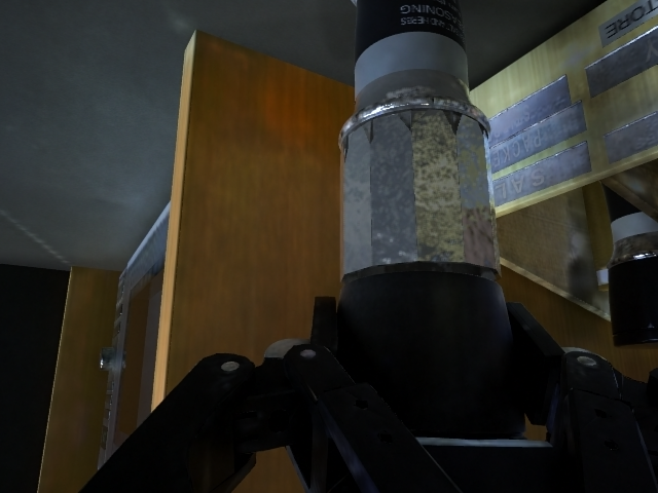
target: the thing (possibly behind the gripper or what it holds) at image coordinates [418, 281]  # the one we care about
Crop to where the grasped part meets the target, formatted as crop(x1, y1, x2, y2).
crop(200, 153, 540, 493)
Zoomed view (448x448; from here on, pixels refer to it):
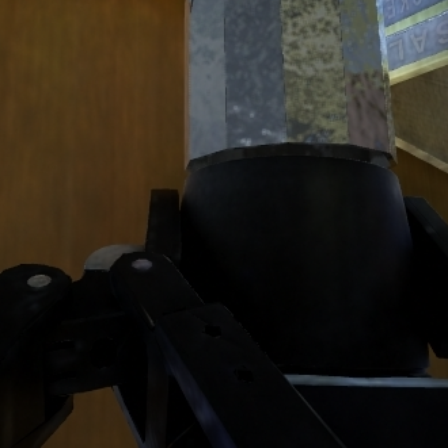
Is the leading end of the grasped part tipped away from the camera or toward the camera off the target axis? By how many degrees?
1° away
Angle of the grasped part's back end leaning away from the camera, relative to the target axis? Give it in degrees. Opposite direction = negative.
-1
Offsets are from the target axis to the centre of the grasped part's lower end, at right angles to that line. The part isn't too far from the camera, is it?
Yes, it is.
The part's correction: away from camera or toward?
Toward the camera.
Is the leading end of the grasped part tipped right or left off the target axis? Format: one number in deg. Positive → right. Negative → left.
1
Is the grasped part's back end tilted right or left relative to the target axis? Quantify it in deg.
1° left
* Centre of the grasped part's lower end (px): (288, 180)
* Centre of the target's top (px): (288, 169)
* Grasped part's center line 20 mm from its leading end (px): (290, 263)
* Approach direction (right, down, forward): [0.00, -0.96, 0.29]
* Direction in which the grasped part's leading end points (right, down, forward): [0.03, -0.95, 0.30]
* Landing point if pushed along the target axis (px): (288, 173)
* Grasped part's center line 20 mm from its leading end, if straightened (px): (293, 263)
